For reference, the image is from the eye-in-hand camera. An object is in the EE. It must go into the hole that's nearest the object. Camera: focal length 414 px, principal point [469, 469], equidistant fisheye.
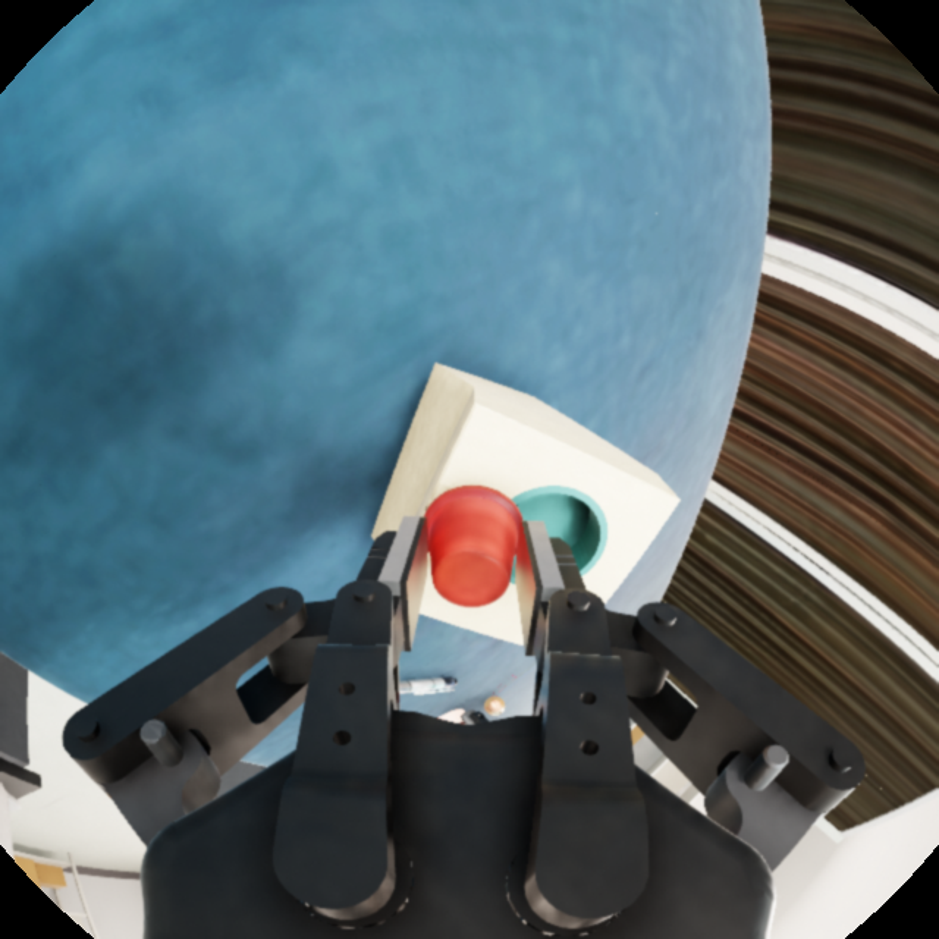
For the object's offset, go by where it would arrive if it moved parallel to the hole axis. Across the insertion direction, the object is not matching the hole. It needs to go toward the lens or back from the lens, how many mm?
Back from the lens, 10.4 mm.
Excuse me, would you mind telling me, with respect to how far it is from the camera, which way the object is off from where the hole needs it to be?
Too near the camera
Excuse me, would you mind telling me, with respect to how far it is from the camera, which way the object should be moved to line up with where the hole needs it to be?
Farther from the camera
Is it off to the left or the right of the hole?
left
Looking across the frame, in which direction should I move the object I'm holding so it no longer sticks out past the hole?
To the right.
